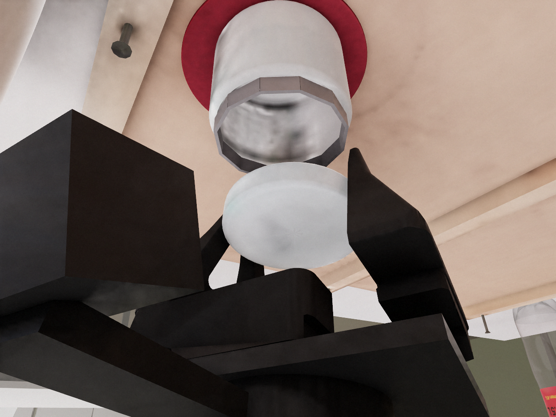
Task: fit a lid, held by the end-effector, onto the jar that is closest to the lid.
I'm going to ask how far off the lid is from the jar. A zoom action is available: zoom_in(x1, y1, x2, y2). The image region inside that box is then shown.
zoom_in(110, 0, 410, 300)
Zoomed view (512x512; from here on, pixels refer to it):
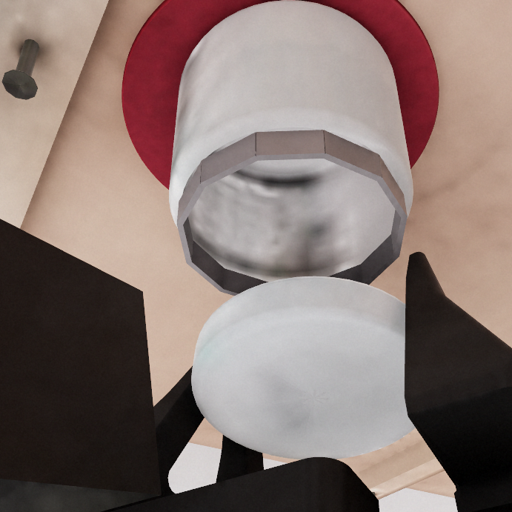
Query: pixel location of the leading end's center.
(313, 364)
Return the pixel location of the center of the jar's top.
(292, 240)
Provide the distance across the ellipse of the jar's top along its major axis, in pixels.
229 px
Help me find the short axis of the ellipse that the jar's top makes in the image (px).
152 px
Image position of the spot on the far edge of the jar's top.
(296, 306)
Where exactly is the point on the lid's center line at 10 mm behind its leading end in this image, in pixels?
(313, 395)
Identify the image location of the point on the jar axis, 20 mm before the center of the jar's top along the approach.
(294, 309)
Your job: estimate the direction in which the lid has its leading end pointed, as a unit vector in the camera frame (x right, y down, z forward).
[0.03, -0.76, 0.65]
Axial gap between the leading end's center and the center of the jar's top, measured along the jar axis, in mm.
19.2 mm
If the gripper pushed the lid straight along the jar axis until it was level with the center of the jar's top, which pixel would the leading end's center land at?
(310, 303)
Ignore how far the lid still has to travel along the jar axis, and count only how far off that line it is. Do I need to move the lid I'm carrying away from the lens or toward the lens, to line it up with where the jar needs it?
I need to move it toward the lens.
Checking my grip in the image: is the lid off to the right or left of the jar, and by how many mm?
Right, 4.0 mm
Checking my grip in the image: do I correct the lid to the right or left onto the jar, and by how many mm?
Left, 4.0 mm
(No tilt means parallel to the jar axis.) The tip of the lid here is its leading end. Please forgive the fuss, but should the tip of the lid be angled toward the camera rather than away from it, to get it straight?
Yes
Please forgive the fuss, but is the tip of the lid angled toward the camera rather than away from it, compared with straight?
No
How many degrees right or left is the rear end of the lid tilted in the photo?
3° left.
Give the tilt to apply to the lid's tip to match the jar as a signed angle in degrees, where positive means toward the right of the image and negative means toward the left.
-3°
